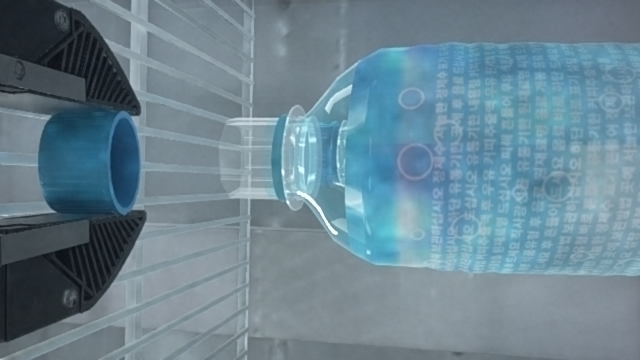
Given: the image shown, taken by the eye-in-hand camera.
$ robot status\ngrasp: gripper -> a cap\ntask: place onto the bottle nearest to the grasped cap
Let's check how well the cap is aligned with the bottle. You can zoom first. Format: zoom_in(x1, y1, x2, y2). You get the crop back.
zoom_in(0, 10, 290, 300)
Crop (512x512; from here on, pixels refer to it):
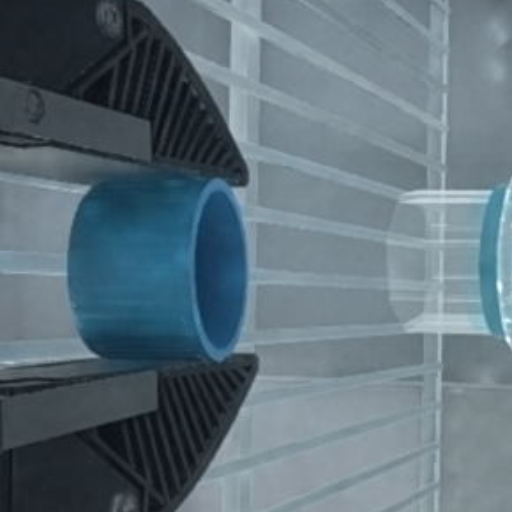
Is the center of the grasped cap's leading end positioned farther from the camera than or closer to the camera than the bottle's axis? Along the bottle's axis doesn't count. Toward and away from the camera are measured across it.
closer
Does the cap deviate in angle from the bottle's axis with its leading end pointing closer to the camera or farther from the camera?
farther
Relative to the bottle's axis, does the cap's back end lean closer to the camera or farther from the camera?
closer
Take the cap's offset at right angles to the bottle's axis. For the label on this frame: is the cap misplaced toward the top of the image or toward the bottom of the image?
Bottom
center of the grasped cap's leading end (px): (222, 270)
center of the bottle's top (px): (411, 260)
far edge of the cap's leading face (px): (248, 270)
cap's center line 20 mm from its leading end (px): (105, 271)
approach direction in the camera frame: [0.98, 0.02, -0.20]
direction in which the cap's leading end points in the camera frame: [1.00, -0.01, 0.03]
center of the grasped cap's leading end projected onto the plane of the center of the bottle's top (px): (385, 272)
